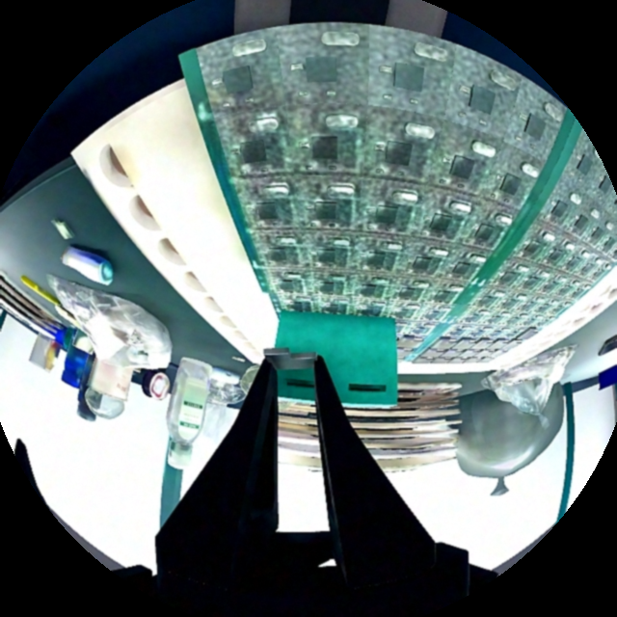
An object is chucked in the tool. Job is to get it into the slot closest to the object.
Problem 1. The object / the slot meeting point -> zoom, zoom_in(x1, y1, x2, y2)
zoom_in(250, 310, 350, 410)
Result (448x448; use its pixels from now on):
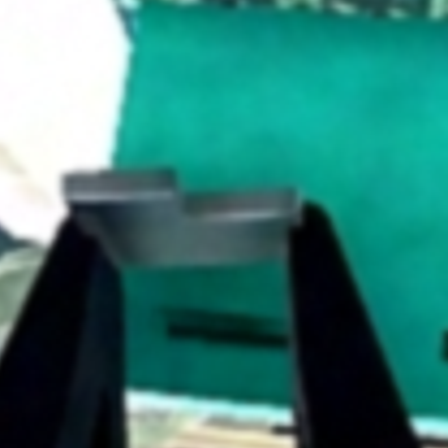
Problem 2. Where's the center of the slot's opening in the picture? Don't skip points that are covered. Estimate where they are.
[235, 329]
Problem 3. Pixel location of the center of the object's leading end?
[200, 254]
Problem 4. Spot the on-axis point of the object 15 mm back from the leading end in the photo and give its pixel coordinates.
[186, 203]
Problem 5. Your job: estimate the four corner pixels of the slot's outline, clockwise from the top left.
[152, 304], [322, 321], [319, 352], [148, 334]
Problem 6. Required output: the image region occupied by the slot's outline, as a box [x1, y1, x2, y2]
[148, 304, 322, 352]
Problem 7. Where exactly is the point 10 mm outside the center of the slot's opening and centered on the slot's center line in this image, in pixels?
[227, 313]
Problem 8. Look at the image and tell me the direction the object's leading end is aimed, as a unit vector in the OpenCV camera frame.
[0.02, 0.51, 0.86]
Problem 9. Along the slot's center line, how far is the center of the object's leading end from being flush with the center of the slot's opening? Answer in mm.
Can't tell exactly from nearly end-on: roughly 15 to 27 mm. A side view would help.
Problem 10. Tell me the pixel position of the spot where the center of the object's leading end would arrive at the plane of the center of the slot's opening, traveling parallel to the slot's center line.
[222, 302]
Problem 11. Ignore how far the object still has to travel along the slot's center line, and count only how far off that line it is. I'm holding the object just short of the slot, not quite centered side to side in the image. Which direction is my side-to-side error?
Leftward.
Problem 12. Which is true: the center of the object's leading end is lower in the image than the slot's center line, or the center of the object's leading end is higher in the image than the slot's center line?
Higher
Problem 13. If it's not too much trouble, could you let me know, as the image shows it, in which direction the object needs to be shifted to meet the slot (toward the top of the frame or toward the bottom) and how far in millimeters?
Toward the bottom of the frame, 3 mm
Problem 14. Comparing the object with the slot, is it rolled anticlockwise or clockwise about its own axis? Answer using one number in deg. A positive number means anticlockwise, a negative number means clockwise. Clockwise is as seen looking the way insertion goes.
9
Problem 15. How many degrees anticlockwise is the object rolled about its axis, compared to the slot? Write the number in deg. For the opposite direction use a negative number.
9
